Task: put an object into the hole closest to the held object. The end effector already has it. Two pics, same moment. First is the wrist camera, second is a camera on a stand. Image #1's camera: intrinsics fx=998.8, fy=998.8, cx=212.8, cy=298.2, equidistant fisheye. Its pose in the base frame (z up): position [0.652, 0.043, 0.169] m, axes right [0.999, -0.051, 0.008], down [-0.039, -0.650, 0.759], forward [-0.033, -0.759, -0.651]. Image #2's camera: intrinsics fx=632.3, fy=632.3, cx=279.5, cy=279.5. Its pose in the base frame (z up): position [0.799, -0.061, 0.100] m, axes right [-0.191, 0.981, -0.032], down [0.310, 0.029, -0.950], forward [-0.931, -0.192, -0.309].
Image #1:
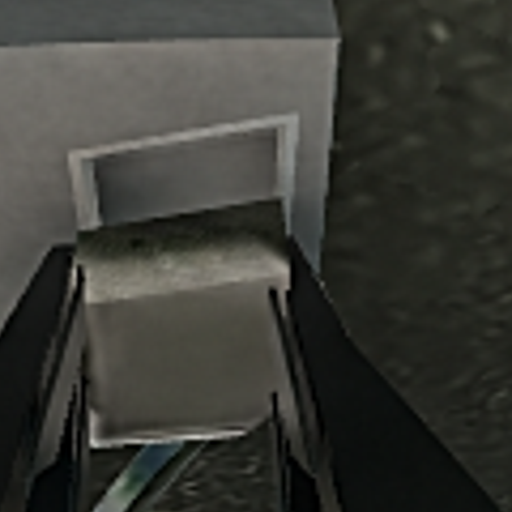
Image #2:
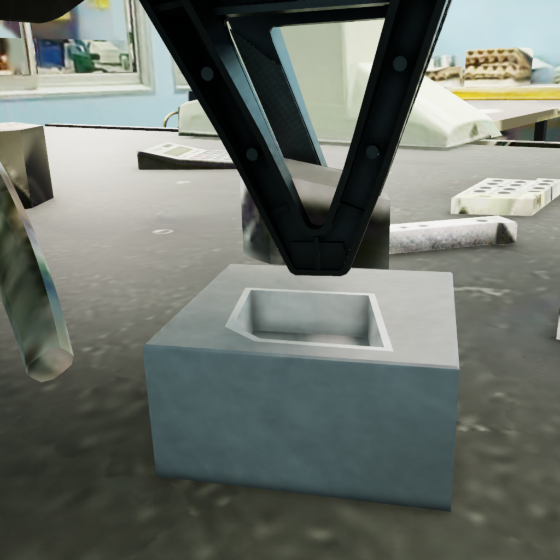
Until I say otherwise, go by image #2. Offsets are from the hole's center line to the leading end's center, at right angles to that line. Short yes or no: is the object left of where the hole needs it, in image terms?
No
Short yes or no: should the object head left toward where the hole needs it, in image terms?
Yes
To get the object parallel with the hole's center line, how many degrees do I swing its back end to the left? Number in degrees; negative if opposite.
0
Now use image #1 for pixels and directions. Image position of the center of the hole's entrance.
(184, 214)
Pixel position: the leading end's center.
(181, 283)
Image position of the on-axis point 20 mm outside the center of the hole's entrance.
(183, 296)
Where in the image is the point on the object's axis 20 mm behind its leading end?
(180, 378)
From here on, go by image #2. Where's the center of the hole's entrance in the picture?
(309, 315)
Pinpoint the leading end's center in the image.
(316, 247)
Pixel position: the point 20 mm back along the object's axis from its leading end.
(315, 170)
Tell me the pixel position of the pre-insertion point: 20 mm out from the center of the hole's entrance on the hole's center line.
(307, 243)
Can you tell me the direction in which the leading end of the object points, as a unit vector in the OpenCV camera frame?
[0.03, 0.95, 0.31]
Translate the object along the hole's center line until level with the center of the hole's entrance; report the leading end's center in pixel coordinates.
(317, 315)
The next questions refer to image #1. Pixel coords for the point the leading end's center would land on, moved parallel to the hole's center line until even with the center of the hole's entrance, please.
(183, 206)
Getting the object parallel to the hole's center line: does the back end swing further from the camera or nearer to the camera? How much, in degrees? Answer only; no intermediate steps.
0 degrees
